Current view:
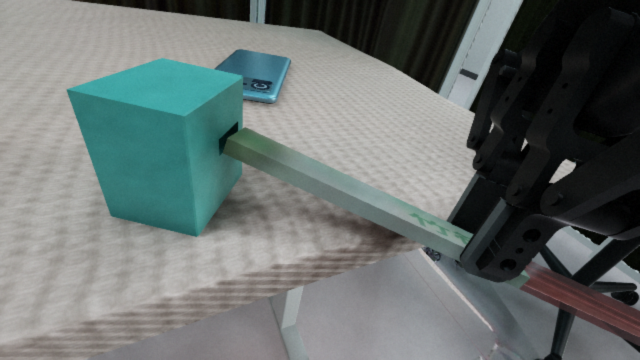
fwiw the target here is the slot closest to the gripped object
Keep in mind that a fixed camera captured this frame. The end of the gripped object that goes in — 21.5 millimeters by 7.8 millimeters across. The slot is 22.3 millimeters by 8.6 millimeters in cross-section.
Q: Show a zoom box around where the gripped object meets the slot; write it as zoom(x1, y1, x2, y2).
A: zoom(200, 10, 420, 230)
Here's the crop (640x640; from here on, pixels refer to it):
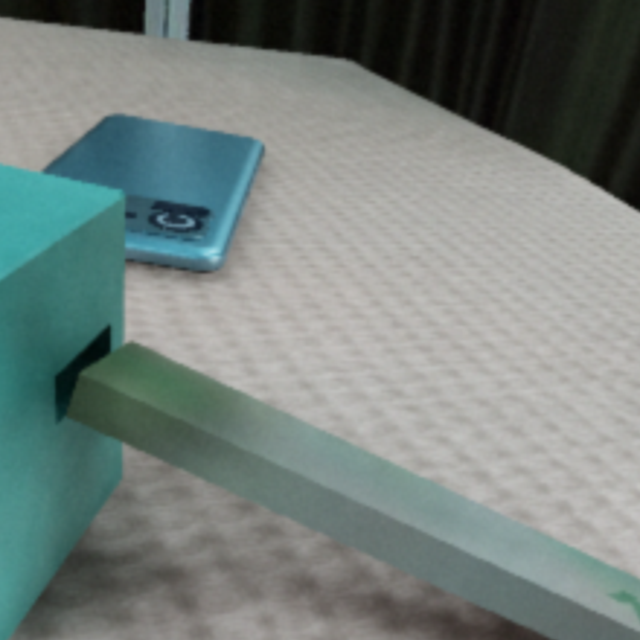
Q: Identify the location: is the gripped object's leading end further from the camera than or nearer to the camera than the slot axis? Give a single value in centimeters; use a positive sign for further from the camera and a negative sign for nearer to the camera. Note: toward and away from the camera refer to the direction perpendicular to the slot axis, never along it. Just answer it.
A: -0.11
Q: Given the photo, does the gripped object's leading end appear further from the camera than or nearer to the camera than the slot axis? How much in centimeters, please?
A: 0.11 cm nearer
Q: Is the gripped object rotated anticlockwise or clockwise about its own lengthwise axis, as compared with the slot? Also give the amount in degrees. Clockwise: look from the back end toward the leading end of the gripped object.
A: 10 degrees clockwise
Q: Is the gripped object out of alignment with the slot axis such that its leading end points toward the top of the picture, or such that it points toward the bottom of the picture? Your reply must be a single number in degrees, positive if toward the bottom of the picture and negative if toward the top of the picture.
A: -12
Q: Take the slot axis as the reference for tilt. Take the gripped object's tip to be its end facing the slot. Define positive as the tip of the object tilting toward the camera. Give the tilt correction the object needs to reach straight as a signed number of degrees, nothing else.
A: -5
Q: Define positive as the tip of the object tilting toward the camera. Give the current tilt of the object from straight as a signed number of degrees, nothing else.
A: 5
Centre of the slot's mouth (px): (85, 371)
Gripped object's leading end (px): (99, 375)
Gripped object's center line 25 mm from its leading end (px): (238, 439)
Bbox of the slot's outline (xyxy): [54, 321, 111, 425]
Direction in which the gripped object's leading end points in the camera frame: [-0.91, -0.42, -0.07]
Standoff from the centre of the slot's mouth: 0.30 cm
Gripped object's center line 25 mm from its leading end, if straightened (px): (246, 409)
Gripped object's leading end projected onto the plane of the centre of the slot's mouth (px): (82, 371)
